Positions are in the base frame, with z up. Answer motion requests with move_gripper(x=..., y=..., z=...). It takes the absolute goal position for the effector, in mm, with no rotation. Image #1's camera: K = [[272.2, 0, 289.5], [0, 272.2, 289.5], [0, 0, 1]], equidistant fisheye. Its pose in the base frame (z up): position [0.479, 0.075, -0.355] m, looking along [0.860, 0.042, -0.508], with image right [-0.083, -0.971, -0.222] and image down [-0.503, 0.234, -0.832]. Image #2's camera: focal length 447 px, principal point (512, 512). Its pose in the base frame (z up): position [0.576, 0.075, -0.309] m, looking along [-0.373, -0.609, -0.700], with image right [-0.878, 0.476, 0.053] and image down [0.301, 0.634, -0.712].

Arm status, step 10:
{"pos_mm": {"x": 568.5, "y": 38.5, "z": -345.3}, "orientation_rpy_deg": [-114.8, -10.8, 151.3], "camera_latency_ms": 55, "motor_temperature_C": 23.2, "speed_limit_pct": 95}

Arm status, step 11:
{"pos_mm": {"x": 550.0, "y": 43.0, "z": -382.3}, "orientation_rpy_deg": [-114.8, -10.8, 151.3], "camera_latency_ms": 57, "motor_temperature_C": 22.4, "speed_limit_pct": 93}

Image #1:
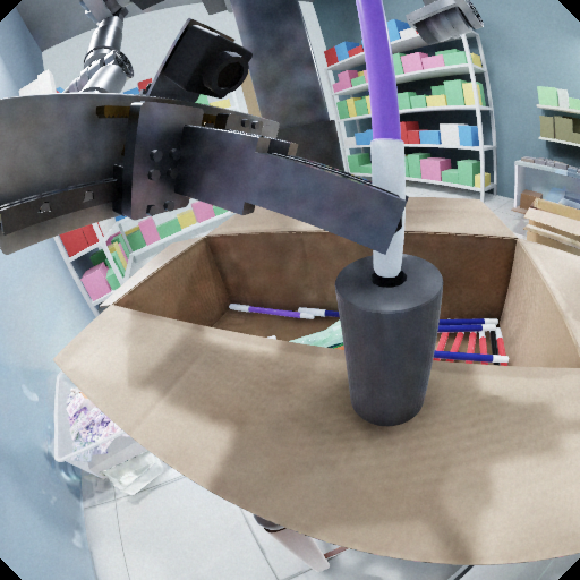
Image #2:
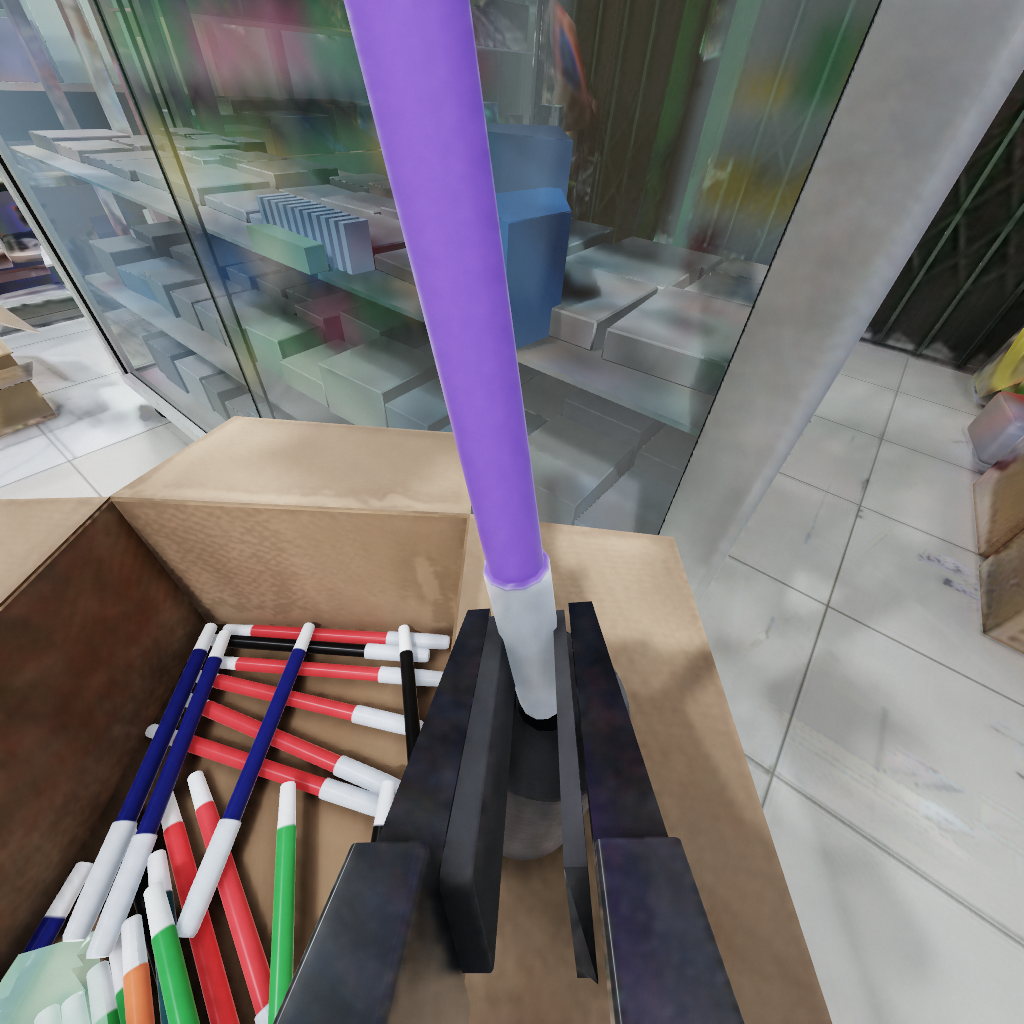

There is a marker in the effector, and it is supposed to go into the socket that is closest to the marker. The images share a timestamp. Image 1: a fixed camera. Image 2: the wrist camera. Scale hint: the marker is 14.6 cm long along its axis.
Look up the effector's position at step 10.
{"x": 568.5, "y": 38.5, "z": -345.3}
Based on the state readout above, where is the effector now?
{"x": 550.0, "y": 43.0, "z": -382.3}
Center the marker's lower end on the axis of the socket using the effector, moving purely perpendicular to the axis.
move_gripper(x=549.2, y=42.8, z=-382.3)
